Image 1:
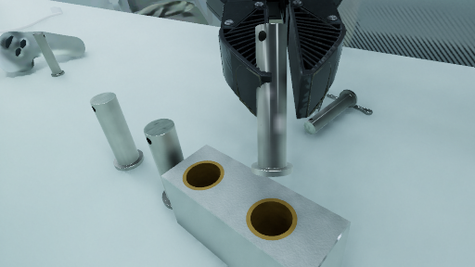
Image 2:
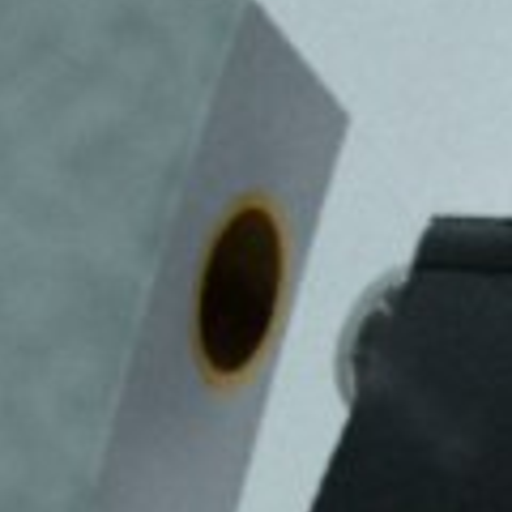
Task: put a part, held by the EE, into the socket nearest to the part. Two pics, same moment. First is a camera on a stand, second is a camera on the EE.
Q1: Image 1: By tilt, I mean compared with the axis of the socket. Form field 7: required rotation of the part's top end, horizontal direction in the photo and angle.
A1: Left, 2°
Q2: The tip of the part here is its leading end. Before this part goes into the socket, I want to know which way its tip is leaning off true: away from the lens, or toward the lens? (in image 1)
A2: Toward the lens
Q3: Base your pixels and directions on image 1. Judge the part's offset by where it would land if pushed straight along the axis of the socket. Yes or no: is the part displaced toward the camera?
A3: No
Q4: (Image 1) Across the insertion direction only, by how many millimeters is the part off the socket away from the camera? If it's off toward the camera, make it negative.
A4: +7.4 mm
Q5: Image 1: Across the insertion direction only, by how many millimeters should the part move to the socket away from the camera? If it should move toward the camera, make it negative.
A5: -7.4 mm
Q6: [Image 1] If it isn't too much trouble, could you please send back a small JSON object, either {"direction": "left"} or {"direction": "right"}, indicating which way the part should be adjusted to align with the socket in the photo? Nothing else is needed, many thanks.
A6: {"direction": "left"}
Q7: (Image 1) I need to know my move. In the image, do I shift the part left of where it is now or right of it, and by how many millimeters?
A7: Left of it, 1.3 mm
